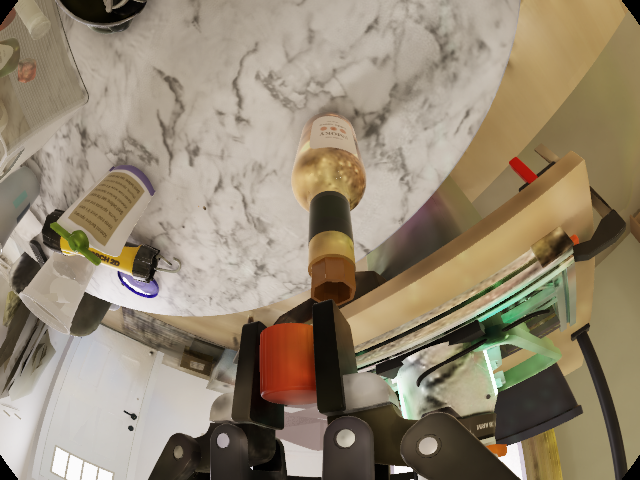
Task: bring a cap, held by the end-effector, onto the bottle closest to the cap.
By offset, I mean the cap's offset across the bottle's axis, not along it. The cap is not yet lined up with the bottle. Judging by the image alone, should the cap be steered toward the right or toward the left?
Toward the right

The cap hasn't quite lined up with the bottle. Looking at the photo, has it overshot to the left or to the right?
It has overshot to the left.

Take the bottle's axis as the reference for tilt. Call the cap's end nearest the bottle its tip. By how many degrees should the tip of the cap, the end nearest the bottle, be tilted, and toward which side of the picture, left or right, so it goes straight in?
3° to the right

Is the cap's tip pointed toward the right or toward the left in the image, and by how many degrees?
Toward the left, 3°

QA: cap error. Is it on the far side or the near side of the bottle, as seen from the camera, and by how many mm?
Near side, 1.9 mm

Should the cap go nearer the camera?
No

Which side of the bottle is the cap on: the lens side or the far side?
the lens side
